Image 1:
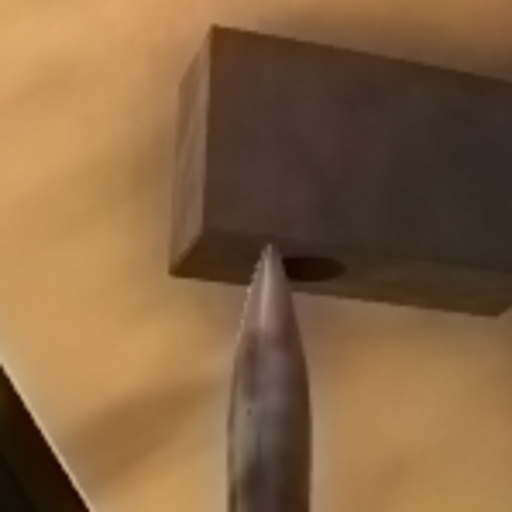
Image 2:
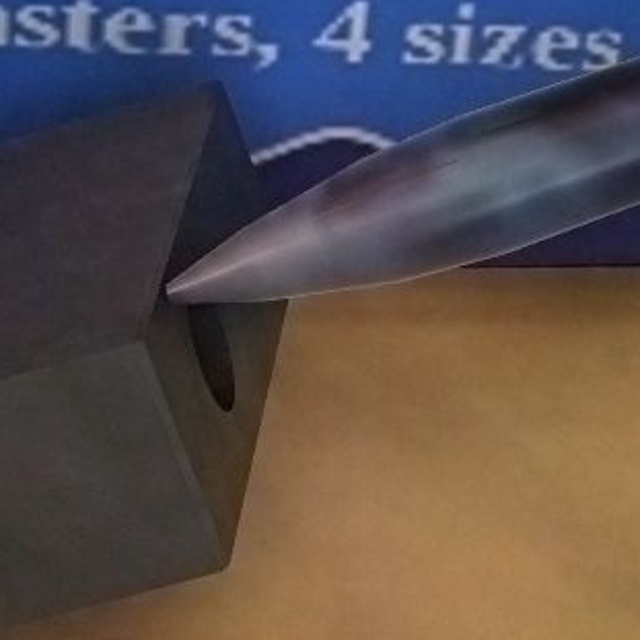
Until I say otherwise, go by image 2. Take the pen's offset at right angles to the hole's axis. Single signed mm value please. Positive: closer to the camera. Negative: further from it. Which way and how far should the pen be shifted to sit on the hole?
-9.7
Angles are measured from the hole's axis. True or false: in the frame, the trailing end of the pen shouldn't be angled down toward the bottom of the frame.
False
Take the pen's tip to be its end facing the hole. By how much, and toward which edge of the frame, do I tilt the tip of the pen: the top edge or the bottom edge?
3.5° toward the top edge
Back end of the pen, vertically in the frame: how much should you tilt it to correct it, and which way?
3.5°, down
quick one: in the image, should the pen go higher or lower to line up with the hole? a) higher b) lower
b
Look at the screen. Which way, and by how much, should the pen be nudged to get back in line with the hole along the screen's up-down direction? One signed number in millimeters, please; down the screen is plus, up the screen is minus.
+4.2 mm
